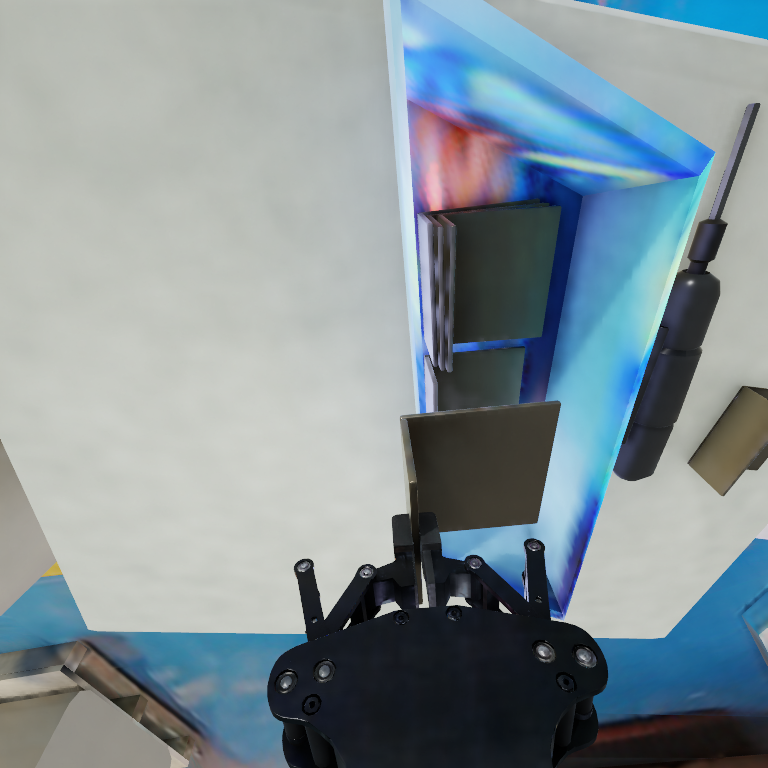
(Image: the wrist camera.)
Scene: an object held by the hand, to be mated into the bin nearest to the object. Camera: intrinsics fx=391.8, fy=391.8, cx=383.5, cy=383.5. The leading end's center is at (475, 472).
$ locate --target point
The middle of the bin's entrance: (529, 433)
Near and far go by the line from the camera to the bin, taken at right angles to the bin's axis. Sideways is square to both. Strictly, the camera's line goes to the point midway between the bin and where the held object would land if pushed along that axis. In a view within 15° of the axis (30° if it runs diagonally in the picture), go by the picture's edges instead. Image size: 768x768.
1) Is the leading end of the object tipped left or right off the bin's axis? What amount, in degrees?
Right, 1°

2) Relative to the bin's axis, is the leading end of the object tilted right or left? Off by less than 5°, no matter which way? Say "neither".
neither

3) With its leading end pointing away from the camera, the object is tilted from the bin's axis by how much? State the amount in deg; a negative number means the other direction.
-1

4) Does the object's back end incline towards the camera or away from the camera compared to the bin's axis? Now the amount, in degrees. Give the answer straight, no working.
Away, 1°

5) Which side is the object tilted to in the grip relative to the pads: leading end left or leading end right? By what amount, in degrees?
0°
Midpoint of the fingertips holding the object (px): (413, 526)
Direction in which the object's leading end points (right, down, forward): [-0.05, -0.53, 0.84]
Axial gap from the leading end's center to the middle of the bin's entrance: 26.2 mm
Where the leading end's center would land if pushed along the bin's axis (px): (463, 439)
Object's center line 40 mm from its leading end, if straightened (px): (500, 542)
